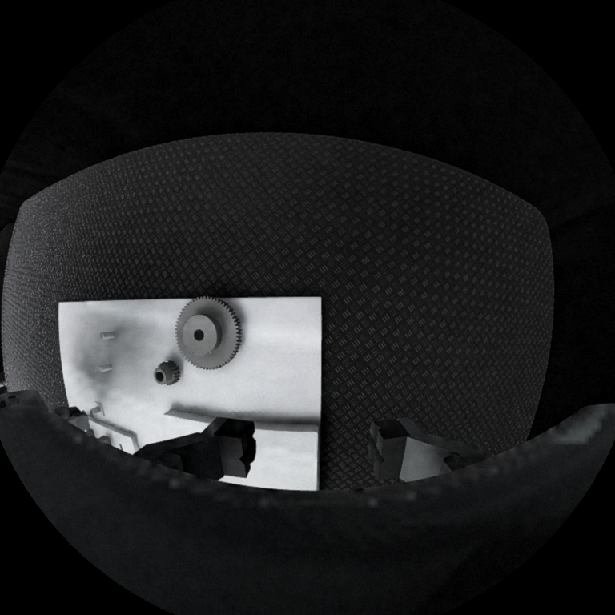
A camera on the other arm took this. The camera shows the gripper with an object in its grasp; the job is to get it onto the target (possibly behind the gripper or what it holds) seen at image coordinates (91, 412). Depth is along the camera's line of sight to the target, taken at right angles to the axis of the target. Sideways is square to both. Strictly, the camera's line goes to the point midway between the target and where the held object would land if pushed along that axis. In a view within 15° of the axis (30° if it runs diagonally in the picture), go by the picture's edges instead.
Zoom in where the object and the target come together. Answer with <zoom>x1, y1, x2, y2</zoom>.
<zoom>30, 360, 130, 460</zoom>
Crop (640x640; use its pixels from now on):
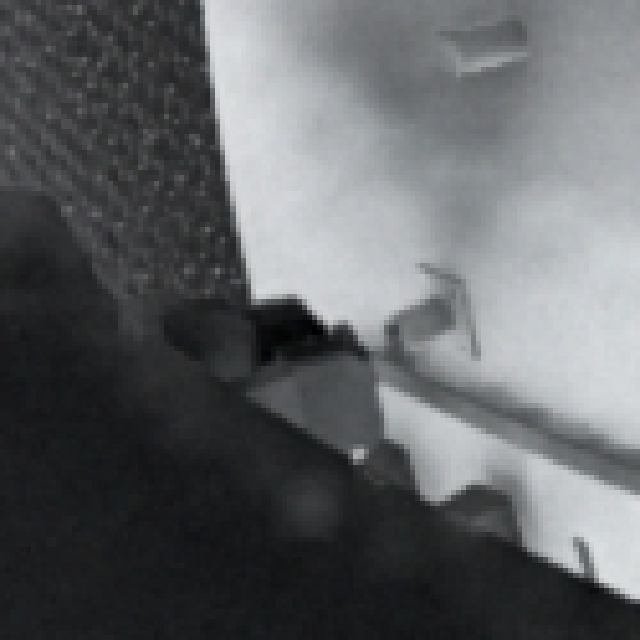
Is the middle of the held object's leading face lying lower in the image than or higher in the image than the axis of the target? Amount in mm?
lower, 1 mm
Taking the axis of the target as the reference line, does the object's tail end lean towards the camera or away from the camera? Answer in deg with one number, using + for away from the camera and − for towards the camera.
16
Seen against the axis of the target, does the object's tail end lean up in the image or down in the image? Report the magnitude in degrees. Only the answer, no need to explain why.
down, 1°
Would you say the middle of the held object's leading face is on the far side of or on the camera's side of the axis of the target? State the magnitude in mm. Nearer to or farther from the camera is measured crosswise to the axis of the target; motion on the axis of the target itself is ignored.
Can't tell exactly from this view: probably between 7 mm to the camera's side and 4 mm to the far side. A closer look or another angle would help.
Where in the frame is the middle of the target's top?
(393, 335)
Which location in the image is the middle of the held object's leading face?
(360, 354)
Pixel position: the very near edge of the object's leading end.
(367, 352)
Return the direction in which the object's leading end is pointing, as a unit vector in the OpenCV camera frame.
[0.26, -0.11, 0.96]
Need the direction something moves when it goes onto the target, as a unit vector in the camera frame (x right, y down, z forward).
[0.03, 0.03, 1.00]
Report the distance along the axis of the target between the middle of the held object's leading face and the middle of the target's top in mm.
11 mm
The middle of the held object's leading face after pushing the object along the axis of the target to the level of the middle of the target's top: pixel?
(398, 338)
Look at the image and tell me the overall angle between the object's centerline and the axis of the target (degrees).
16°
